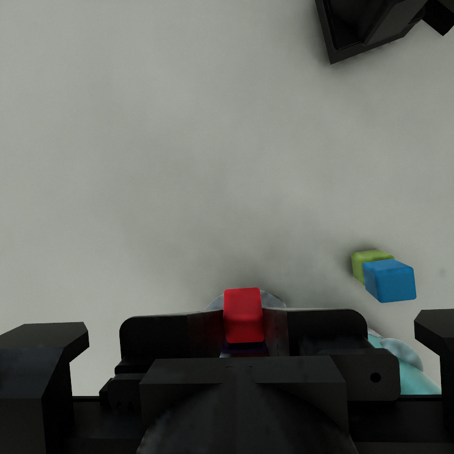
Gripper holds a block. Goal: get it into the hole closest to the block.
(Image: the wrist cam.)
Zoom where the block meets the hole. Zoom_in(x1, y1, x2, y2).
zoom_in(200, 280, 300, 380)
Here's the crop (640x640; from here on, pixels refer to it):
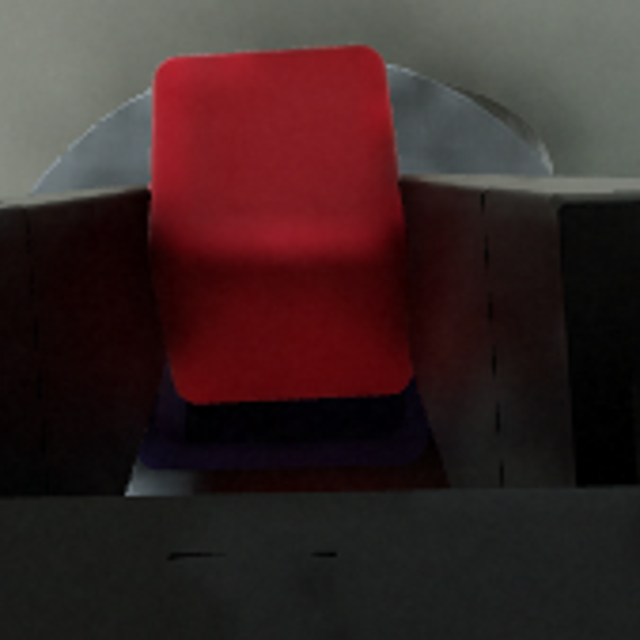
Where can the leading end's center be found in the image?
[289, 294]
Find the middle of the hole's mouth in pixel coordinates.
[278, 315]
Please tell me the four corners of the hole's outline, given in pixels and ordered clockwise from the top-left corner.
[169, 209], [390, 197], [407, 438], [154, 445]
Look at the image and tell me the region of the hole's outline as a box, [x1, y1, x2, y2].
[154, 197, 407, 445]
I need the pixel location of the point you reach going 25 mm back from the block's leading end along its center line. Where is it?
[272, 148]
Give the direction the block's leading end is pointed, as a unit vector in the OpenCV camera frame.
[0.11, 0.83, 0.54]
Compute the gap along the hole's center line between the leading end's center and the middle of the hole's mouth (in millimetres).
5.0 mm
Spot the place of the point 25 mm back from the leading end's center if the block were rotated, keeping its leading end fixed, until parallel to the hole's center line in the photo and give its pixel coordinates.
[254, 162]
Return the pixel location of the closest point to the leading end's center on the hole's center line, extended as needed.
[272, 291]
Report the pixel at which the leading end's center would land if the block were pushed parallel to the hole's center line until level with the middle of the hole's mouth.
[295, 318]
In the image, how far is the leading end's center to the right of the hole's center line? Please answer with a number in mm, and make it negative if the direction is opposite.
1.7
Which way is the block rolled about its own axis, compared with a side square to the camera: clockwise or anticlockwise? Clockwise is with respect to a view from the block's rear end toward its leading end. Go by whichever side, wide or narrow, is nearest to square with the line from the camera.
clockwise
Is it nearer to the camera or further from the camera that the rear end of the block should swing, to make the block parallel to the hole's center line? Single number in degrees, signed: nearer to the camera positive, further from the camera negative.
3
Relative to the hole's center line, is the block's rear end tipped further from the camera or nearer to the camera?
further
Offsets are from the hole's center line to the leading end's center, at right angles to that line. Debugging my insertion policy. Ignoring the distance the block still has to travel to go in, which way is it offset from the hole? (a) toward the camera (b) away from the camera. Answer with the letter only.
a
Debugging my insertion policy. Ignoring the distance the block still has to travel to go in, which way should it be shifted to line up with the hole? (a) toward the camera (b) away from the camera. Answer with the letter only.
b
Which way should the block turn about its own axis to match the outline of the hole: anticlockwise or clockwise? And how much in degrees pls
clockwise, 3°
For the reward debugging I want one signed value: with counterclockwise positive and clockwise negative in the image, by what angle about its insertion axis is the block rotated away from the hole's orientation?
3°
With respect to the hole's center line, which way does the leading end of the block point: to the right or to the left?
left
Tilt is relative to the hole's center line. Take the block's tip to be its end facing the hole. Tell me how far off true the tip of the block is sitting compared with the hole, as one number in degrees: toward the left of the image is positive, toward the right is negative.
5°
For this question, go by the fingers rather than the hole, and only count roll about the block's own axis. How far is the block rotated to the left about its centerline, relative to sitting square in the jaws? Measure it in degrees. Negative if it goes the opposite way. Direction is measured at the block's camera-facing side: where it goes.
-1
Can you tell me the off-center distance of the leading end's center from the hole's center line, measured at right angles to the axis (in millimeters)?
1.9 mm
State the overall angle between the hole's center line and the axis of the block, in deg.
6°
